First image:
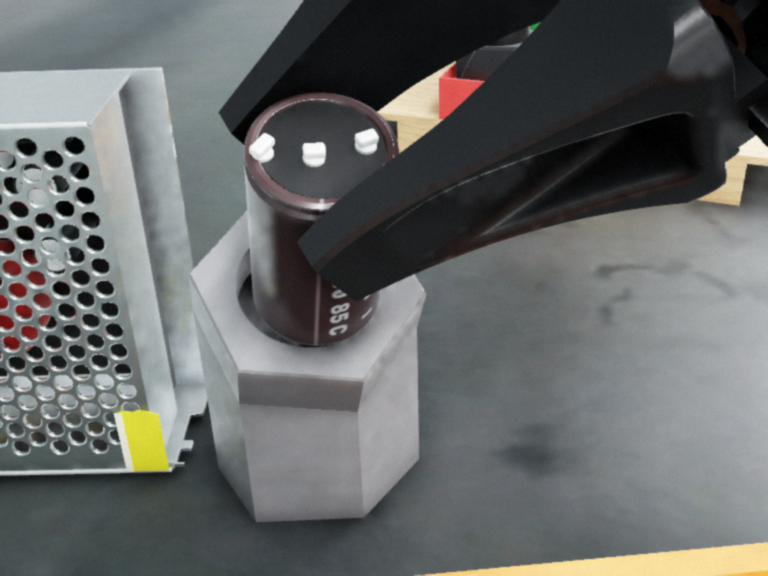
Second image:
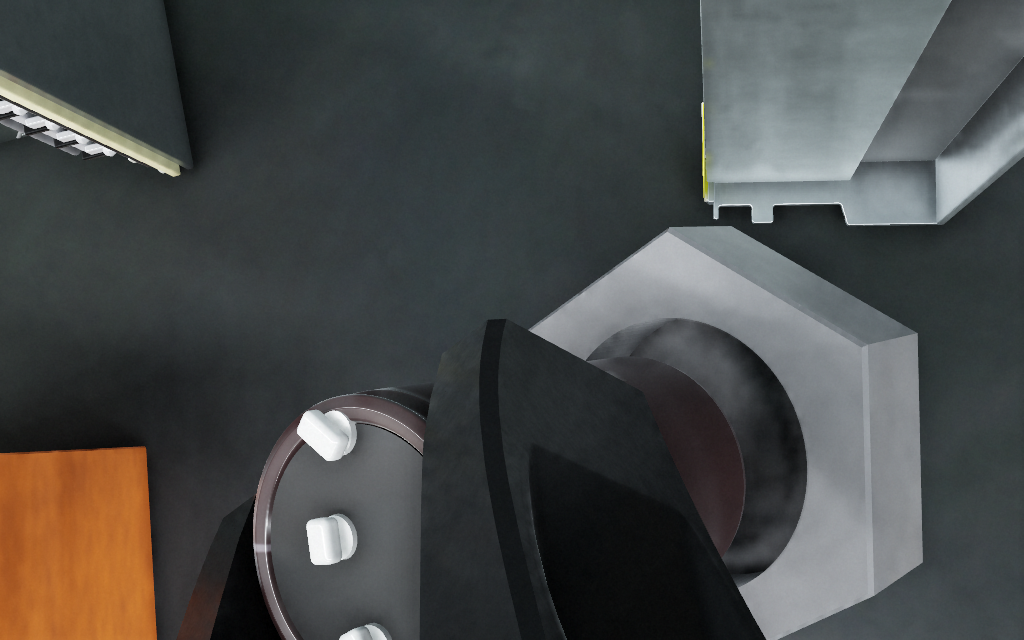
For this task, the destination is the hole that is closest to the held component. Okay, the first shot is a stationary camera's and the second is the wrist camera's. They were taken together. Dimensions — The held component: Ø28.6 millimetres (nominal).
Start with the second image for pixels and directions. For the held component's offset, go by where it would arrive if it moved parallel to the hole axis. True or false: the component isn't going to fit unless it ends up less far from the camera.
True

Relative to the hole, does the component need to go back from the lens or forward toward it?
Forward toward the lens, 4.2 mm.
